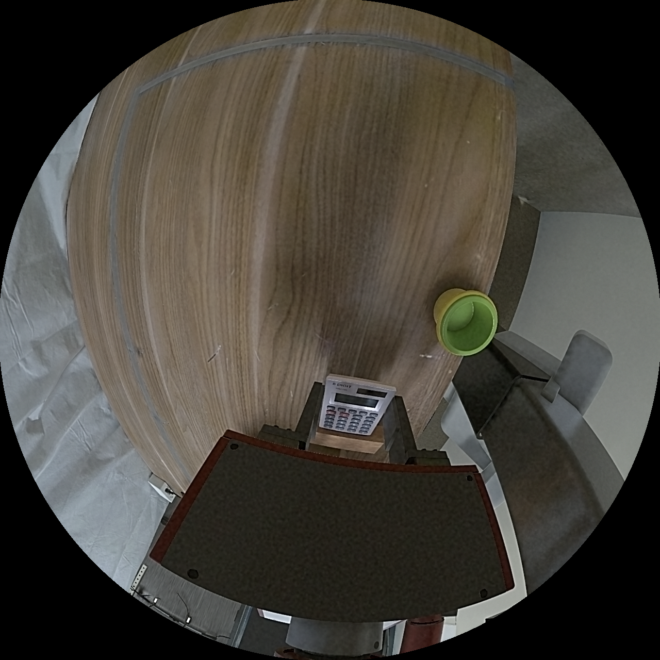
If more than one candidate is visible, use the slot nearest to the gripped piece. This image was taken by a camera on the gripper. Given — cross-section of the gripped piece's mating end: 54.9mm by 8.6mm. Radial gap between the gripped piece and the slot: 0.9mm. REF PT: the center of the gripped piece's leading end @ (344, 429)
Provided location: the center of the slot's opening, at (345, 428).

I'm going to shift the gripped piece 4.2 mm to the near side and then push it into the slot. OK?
Not yet. That move goes the wrong way. Tilt the gripped piece's tail end 4.0° to the near side, pivoting on its leading end. Shift the gripped piece 4.2 mm to the far side. Then guide it straight in.

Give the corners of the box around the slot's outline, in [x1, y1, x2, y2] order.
[319, 420, 370, 435]

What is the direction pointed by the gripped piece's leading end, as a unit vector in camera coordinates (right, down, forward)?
[-0.10, 0.75, 0.65]

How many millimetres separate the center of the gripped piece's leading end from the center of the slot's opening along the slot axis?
Can't tell exactly at this size: roughly 0 to 21 mm. A closer look would help.

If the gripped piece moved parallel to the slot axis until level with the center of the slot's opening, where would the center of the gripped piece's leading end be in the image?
(343, 432)

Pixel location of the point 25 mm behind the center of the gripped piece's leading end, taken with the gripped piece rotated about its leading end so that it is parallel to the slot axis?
(348, 420)
